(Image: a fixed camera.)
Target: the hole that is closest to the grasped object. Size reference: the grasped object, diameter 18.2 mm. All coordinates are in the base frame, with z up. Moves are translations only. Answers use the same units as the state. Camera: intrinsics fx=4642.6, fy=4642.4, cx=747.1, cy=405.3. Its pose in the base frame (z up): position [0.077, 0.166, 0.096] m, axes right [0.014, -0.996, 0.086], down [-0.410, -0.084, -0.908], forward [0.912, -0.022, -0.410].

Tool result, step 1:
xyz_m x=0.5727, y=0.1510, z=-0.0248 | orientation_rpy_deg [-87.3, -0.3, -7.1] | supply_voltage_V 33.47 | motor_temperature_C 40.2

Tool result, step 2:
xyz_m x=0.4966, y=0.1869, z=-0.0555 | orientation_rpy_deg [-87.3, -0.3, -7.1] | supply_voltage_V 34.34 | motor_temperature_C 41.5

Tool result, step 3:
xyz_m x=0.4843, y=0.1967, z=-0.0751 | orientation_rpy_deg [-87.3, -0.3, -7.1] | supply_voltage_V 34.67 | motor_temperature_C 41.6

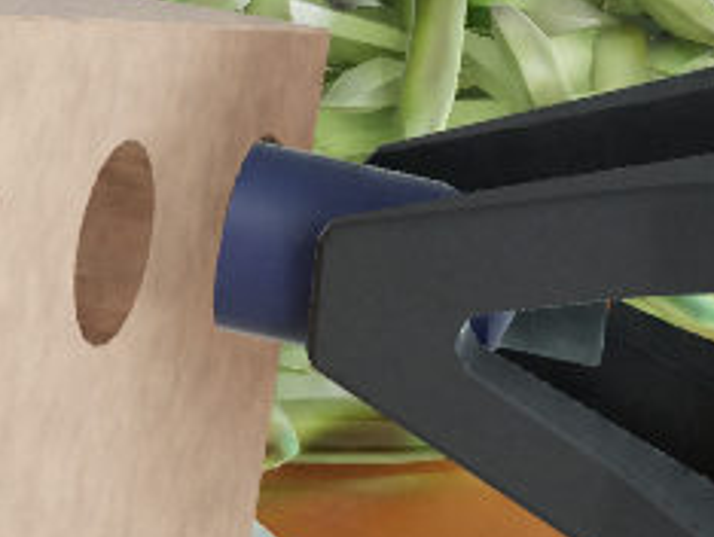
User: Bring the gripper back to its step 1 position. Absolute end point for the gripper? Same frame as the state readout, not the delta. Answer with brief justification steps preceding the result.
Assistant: Now at x=0.4843, y=0.1967, z=-0.0751
Move by x=0.0884, y=-0.0457, z=0.0503
x: 0.4843 + 0.0884 = 0.5727
y: 0.1967 - 0.0457 = 0.1510
z: -0.0751 + 0.0503 = -0.0248
So: x=0.5727, y=0.1510, z=-0.0248
